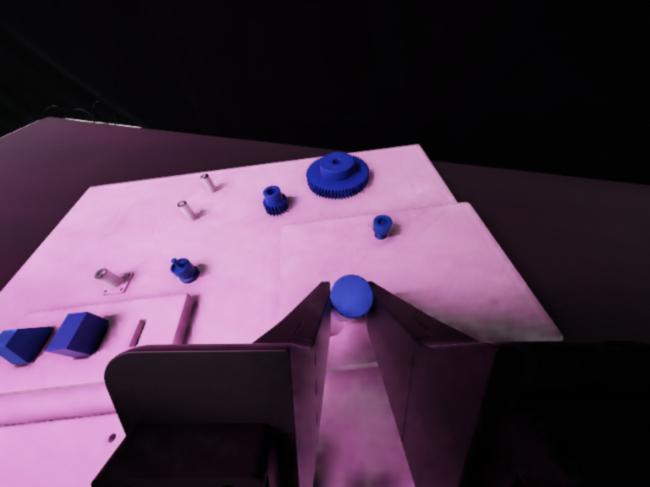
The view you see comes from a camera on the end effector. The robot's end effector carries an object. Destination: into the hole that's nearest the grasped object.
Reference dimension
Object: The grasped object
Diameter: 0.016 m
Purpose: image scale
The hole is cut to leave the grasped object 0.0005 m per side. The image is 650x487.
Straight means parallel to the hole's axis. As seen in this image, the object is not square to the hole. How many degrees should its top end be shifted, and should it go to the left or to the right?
3 degrees, to the left

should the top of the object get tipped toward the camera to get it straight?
no

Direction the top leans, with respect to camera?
Toward the camera.

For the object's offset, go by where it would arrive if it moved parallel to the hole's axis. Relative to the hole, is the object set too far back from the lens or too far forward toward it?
Too far back from the lens, 4.4 mm.

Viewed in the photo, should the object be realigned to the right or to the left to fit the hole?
Left

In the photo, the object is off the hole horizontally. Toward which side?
The right side
